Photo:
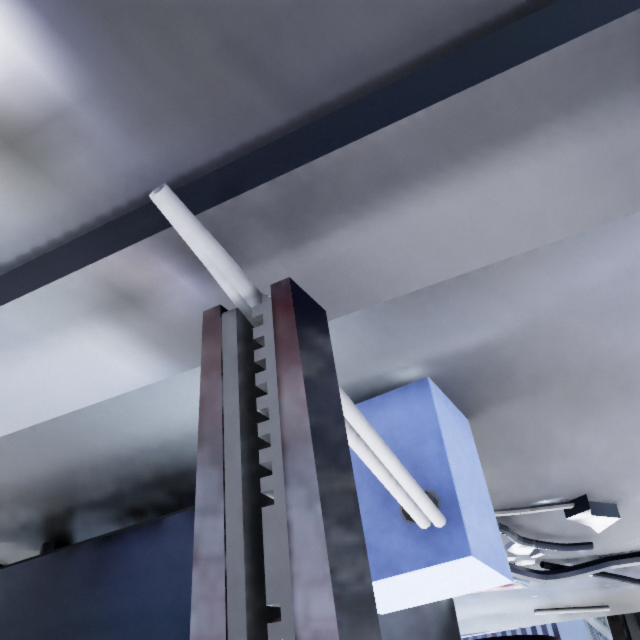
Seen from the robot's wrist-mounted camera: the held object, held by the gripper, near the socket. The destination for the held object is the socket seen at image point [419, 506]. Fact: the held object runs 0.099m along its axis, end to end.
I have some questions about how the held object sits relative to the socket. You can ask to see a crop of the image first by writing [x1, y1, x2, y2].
[370, 450, 530, 610]
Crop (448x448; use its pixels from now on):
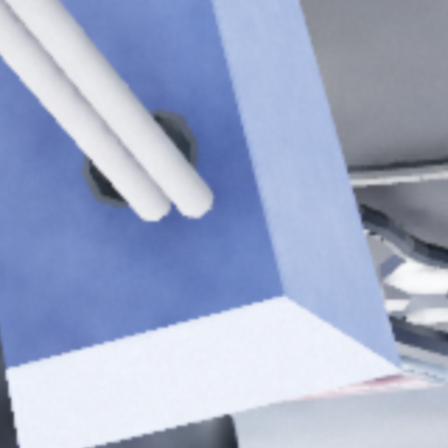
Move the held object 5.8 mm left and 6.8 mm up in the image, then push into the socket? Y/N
No. Swing the held object's back end 14 deg down in the image, pivoting on its leading end. Then make that move, and guide it straight in.
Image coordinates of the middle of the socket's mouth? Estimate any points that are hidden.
[139, 158]
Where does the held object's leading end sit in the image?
[177, 205]
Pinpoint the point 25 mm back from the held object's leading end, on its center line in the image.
[43, 44]
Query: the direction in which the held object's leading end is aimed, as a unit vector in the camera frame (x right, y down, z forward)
[0.50, 0.67, 0.55]
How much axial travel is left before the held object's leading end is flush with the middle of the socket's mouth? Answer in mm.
7.2 mm
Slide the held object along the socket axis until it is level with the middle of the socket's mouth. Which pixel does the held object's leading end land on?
[209, 226]
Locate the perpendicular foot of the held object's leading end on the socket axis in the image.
[106, 136]
